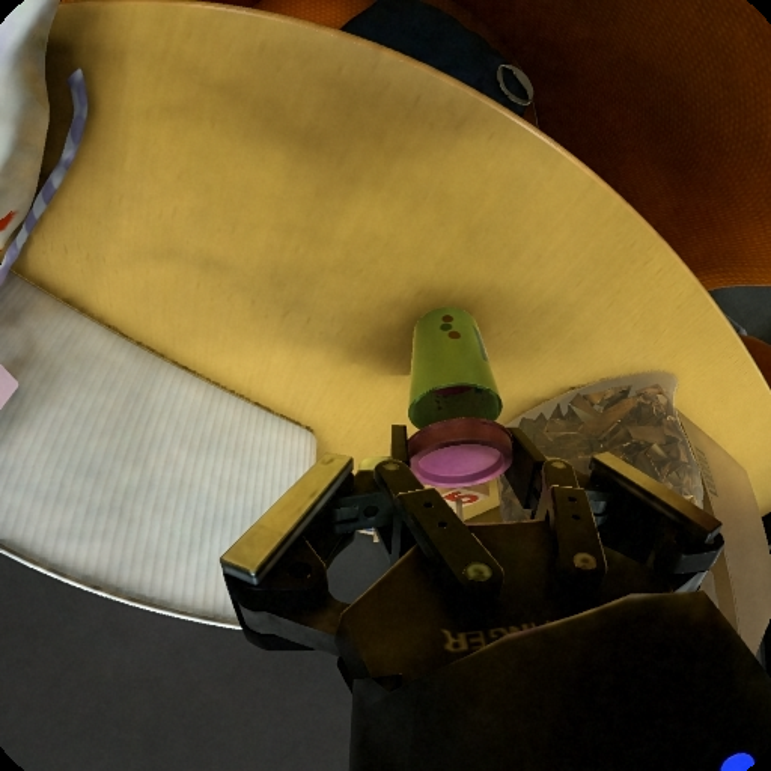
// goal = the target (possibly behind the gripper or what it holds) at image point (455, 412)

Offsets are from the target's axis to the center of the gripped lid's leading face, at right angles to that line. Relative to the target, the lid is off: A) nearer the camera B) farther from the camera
B
